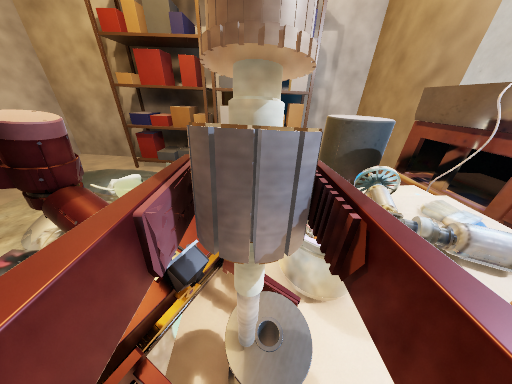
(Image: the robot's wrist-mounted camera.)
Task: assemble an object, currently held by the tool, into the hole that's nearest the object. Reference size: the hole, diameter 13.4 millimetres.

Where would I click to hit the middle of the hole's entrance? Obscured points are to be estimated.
(268, 332)

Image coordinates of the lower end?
(246, 338)

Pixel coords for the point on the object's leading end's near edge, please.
(245, 348)

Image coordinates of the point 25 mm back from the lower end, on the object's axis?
(247, 310)

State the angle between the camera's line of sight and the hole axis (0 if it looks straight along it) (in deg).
23.0

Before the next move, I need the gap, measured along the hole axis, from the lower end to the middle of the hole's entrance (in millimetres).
4

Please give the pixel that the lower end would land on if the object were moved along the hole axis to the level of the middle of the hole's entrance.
(246, 340)

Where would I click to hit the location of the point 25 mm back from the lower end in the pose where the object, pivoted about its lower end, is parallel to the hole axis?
(247, 316)

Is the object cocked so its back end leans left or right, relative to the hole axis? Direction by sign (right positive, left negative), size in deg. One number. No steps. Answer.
-0.4

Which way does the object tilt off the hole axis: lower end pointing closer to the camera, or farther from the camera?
closer

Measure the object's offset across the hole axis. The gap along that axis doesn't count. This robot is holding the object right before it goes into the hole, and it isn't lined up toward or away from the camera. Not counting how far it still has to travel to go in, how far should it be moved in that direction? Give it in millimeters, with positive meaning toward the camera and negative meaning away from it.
-6 mm

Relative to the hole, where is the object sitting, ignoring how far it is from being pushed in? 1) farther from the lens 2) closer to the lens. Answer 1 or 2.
2
